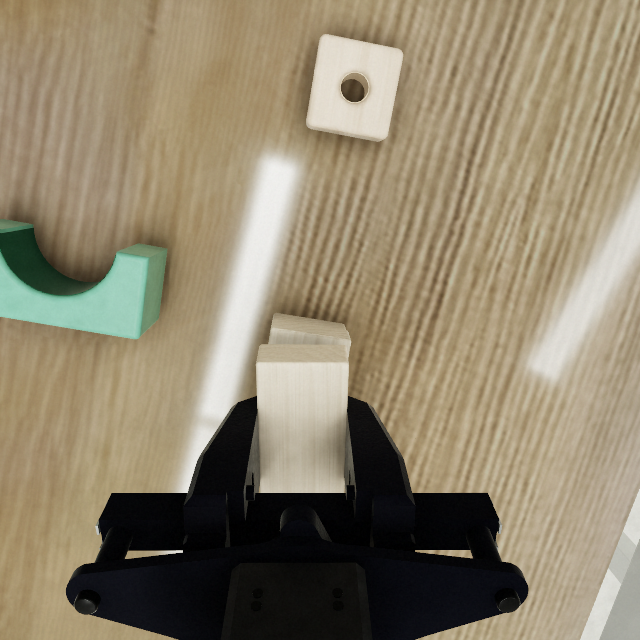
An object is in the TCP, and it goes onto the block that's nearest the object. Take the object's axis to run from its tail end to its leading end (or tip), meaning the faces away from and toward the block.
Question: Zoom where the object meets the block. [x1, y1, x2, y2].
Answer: [200, 300, 470, 570]
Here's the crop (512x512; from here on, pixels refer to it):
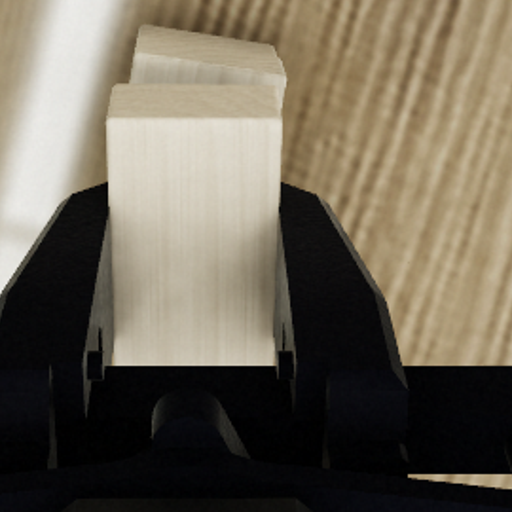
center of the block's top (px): (185, 213)
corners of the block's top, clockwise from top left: (132, 50), (290, 74), (234, 365), (87, 345)
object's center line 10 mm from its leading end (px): (194, 261)
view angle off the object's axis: 33 degrees
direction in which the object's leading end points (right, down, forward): [-0.01, -0.39, 0.92]
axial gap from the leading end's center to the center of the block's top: 6 mm
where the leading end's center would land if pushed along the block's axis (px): (195, 215)
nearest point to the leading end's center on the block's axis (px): (185, 227)
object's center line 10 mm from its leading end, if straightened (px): (195, 253)
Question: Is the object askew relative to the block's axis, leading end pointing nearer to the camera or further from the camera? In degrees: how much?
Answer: 9 degrees nearer
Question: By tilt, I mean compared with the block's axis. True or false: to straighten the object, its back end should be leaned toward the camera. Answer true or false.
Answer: true
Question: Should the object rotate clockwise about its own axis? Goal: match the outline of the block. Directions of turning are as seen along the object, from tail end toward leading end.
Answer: yes
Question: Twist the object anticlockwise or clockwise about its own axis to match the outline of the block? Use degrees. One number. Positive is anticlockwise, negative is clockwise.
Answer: -9
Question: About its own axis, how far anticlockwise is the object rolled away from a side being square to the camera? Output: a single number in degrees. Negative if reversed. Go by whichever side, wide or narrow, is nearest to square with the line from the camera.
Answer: +1
